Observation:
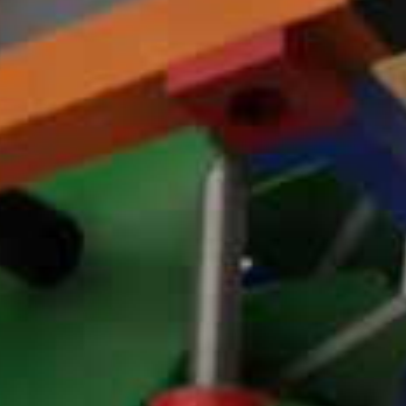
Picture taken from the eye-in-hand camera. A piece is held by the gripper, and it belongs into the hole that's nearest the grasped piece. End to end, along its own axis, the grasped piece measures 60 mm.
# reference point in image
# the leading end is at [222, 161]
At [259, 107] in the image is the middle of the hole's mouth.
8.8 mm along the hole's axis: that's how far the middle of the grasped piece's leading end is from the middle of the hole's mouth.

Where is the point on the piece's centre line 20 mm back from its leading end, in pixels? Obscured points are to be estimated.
[216, 308]
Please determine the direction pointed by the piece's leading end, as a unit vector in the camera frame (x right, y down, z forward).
[0.00, -0.91, 0.41]
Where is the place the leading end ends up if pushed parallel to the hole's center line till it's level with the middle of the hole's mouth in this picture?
[222, 103]
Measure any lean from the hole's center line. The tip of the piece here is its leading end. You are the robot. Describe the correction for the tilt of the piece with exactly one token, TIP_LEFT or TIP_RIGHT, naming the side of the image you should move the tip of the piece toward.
TIP_LEFT
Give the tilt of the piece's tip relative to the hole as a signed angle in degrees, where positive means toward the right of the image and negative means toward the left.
+2°
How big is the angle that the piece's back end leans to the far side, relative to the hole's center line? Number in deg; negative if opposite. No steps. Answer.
3
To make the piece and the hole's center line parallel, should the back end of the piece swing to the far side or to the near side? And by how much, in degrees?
3° to the near side
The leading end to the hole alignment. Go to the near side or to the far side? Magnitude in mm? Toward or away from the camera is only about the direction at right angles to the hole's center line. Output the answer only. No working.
0.9 mm to the far side
